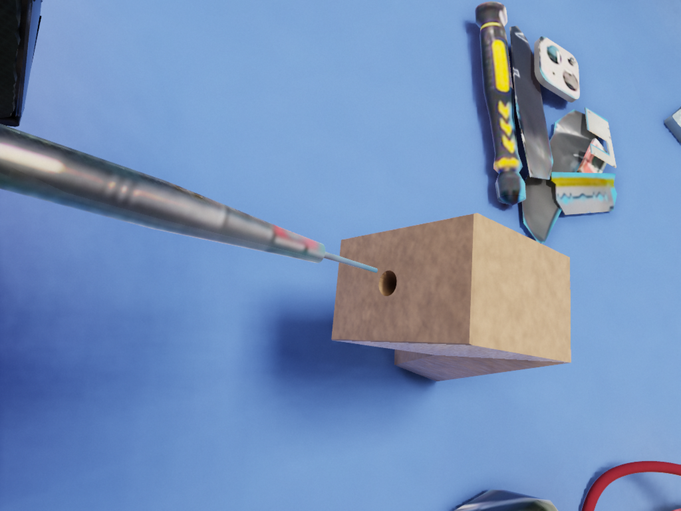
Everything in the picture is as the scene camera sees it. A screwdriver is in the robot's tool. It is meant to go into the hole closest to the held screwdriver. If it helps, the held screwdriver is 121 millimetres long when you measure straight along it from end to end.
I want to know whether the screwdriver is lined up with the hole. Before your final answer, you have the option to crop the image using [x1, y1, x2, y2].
[270, 190, 430, 350]
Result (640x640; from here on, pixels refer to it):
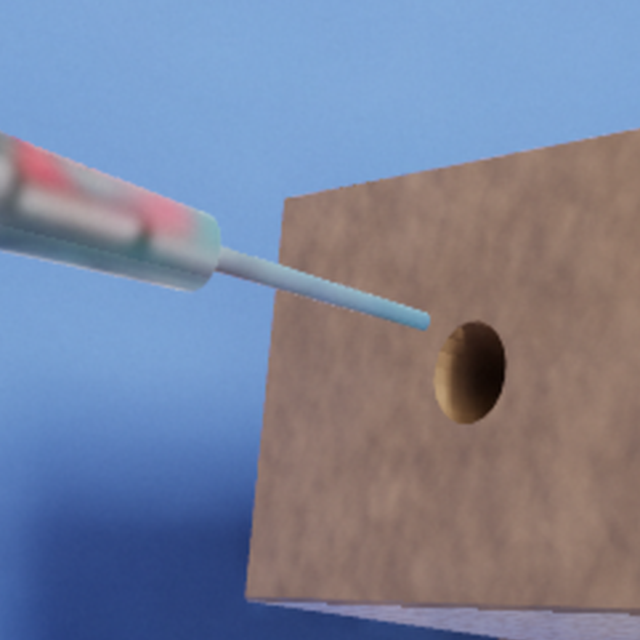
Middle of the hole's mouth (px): (470, 372)
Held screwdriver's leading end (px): (424, 321)
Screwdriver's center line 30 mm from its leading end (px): (47, 207)
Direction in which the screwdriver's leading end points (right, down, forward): [0.74, 0.23, 0.64]
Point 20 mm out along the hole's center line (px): (246, 312)
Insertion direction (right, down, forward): [0.74, 0.22, 0.63]
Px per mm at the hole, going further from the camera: 10.6
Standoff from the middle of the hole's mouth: 7 mm
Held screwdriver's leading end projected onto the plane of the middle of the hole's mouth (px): (494, 341)
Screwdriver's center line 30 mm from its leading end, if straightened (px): (43, 213)
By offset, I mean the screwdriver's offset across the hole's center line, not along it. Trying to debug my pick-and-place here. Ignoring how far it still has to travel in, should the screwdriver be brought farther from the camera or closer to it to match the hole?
Farther
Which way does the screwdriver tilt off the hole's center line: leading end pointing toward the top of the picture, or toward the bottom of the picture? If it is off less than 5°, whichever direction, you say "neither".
neither
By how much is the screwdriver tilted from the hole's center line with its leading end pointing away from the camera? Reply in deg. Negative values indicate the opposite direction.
0
